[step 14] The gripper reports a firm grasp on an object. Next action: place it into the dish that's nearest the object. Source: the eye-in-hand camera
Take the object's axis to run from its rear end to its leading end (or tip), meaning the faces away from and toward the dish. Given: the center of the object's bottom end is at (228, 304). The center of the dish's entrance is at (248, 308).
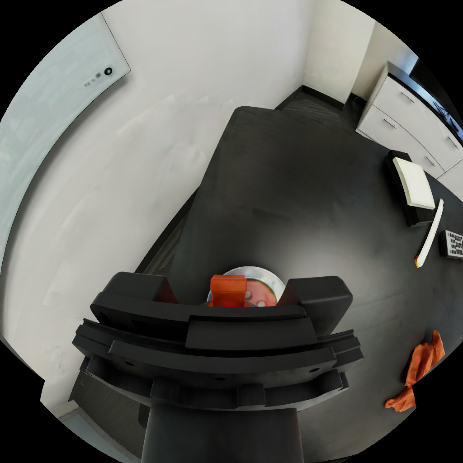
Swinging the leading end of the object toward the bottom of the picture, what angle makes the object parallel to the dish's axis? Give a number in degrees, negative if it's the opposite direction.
9
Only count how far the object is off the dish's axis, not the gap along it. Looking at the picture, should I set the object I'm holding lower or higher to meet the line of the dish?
lower
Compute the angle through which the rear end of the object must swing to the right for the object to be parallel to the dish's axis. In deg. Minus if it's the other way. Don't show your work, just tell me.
-7
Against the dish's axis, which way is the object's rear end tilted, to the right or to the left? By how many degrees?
Right, 7 deg
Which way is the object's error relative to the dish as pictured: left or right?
Left
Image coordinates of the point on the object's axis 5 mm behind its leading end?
(228, 306)
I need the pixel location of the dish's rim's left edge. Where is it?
(207, 307)
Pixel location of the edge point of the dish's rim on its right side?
(289, 306)
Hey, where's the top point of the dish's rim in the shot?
(248, 268)
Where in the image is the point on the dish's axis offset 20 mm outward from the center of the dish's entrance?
(248, 312)
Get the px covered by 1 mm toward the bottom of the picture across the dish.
0.9
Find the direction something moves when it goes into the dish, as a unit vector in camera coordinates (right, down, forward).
[0.11, 0.26, 0.96]
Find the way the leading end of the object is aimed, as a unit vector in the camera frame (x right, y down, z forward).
[-0.01, 0.12, 0.99]
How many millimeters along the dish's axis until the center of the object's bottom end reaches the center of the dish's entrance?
Unclear when looking along the axis: probably 0 to 19 mm. A look from the side would settle it.
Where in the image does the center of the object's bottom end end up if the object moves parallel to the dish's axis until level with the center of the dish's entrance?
(229, 303)
